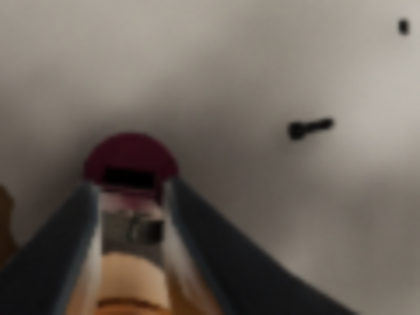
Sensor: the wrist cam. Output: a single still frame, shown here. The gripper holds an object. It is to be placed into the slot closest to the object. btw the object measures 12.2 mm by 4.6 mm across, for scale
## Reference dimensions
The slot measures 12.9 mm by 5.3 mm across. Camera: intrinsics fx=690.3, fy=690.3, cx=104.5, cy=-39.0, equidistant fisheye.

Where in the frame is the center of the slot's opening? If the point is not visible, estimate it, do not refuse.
(130, 180)
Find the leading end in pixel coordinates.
(124, 204)
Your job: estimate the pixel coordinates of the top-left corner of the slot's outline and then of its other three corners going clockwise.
(104, 165), (160, 172), (157, 195), (101, 187)
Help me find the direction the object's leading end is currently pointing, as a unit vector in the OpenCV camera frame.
[-0.01, 0.24, 0.97]
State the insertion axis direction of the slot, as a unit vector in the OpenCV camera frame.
[0.00, 0.25, 0.97]
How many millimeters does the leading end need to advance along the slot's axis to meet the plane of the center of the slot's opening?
Unclear when looking along the axis: roughly 0 to 9 mm. A look from the side would settle it.
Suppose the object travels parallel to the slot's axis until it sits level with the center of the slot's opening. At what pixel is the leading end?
(124, 203)
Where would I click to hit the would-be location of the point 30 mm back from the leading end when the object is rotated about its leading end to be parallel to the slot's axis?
(129, 219)
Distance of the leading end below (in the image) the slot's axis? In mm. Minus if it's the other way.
5.4
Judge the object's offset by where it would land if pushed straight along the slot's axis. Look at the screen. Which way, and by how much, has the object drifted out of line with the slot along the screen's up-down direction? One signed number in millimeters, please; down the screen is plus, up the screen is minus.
+5.4 mm
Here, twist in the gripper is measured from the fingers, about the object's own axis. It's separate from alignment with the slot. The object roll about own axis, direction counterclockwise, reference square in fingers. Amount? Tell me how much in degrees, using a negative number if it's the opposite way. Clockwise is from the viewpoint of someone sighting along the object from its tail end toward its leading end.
-9
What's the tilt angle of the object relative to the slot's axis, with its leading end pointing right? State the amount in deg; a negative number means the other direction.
-1
